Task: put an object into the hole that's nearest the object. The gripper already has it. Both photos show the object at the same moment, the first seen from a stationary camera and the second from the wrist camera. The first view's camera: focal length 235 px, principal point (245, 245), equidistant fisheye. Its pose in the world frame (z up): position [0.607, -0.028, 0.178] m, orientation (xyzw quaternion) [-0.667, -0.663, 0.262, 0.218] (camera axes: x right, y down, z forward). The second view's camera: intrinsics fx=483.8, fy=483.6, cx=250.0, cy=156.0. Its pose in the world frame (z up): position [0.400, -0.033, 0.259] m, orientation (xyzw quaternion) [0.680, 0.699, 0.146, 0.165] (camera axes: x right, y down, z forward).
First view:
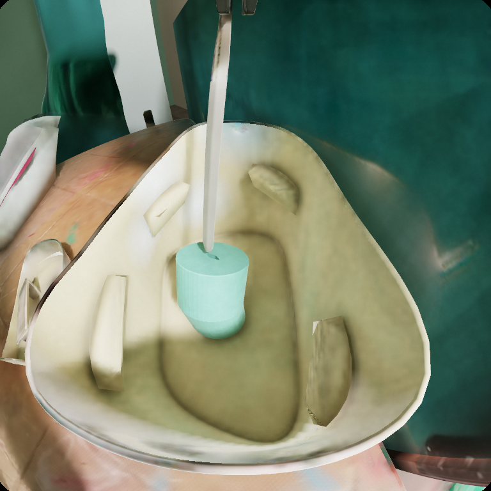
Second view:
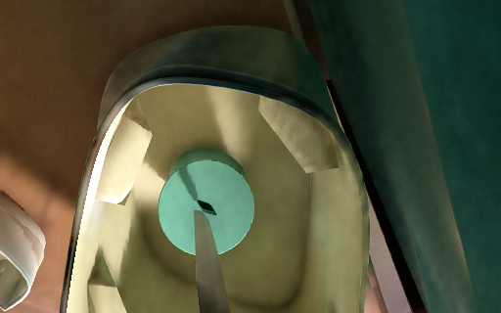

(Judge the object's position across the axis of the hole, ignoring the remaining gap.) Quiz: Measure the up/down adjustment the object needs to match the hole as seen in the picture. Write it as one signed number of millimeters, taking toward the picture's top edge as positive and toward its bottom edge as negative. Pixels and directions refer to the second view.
+2.0 mm
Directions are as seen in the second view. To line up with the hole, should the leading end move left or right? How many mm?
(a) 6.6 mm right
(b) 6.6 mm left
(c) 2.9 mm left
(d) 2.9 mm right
d
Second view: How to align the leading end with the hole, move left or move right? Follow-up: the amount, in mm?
Right, 2.9 mm
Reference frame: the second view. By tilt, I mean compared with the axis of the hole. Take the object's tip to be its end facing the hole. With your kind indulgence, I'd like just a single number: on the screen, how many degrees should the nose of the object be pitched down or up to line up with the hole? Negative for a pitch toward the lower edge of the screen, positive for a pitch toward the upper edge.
-8°
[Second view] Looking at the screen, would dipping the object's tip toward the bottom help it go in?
Yes
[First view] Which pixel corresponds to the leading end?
(207, 251)
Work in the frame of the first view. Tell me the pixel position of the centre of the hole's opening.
(212, 256)
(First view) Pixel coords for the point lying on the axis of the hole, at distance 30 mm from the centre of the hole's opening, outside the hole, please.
(215, 209)
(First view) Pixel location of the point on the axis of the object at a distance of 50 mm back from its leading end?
(210, 169)
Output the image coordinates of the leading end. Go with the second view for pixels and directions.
(200, 213)
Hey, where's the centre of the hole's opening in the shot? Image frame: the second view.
(206, 207)
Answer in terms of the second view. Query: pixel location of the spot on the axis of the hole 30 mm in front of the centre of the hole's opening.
(210, 214)
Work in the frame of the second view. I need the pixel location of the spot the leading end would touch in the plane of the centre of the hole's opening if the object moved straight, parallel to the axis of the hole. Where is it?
(200, 212)
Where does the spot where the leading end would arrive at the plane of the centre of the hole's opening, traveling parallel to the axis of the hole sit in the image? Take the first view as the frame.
(207, 257)
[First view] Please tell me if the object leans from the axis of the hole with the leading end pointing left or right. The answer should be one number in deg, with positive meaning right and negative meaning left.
2
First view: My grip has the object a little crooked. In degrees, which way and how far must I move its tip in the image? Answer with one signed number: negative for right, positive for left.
2°
